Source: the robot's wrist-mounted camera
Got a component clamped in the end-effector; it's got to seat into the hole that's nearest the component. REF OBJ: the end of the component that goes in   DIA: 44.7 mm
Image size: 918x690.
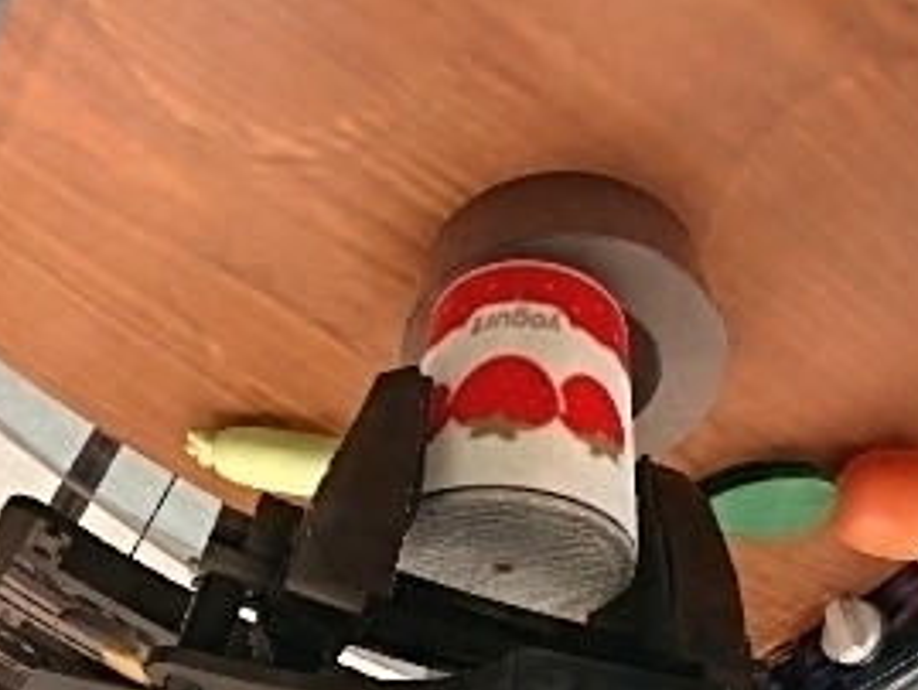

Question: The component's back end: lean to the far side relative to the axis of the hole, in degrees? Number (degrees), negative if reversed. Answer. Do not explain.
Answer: 4

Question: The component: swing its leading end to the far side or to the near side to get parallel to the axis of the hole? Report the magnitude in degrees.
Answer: 4 degrees to the far side

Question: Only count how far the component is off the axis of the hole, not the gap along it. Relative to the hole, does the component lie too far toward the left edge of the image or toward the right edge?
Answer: It lies too far toward the left edge.

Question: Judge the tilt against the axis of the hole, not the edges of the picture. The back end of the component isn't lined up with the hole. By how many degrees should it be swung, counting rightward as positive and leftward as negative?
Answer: +2°

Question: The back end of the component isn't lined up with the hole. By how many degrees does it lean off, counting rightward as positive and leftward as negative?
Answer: -2°

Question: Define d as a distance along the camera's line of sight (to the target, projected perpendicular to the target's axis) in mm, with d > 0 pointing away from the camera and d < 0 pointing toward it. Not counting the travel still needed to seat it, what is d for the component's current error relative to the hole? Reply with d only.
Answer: -16

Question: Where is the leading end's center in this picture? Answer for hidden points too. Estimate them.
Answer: (528, 335)

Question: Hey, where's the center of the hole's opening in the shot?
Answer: (564, 375)

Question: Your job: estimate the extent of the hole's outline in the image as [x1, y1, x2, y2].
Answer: [467, 296, 661, 442]

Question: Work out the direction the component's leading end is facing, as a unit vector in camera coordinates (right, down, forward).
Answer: [0.12, -0.52, 0.85]

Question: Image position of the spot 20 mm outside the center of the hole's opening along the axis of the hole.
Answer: (566, 433)

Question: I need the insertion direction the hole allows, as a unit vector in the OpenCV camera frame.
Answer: [0.08, -0.45, 0.89]

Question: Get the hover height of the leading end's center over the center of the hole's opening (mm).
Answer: 5

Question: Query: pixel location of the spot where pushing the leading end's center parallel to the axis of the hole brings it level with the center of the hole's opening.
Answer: (528, 323)
